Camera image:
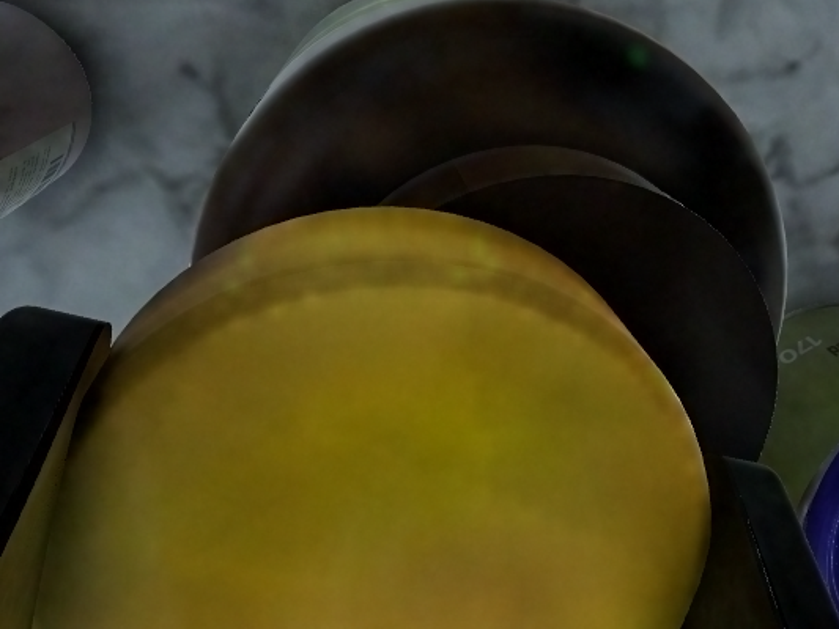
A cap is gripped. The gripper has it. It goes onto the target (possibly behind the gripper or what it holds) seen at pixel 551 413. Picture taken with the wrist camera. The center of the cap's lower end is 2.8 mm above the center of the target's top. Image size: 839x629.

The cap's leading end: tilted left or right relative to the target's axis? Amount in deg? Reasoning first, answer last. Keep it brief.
Leading end at [382, 483]
10 mm back along its center line: [387, 549]
If it were straight, that would be at [387, 549]
The difference has a component of 0.3 px right
At about 12.01 px/mm, that's 0.3 / 12.01 = 0.0 mm
Its back end leans asin(0.0 / 10) = 0° that way
Answer: 0 degrees

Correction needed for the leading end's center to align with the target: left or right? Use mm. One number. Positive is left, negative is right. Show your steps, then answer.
Leading end at [382, 483], target at [551, 413]
Gap along the axis ≈ 2.8 mm
Pushed straight on, it lands at [381, 467]
Its miss has a component of 178.0 px left
Scale that way ≈ 10.09 px/mm
Offset = 178.0 / 10.09 = 17.6 mm
Answer: -17.6

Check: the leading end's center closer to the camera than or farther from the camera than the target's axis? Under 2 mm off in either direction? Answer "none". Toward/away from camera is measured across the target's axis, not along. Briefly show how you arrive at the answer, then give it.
Leading end at [382, 483], target at [551, 413]
Gap along the axis ≈ 2.8 mm
Pushed straight on, it lands at [381, 467]
Its miss has a component of 5.7 px farther from the camera
Scale that way ≈ 8.76 px/mm
Offset = 5.7 / 8.76 = 0.7 mm
Answer: none

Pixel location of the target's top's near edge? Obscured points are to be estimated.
[500, 180]

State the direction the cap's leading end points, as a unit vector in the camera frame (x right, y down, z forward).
[-0.18, -0.31, 0.93]

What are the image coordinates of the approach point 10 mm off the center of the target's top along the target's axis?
[576, 467]
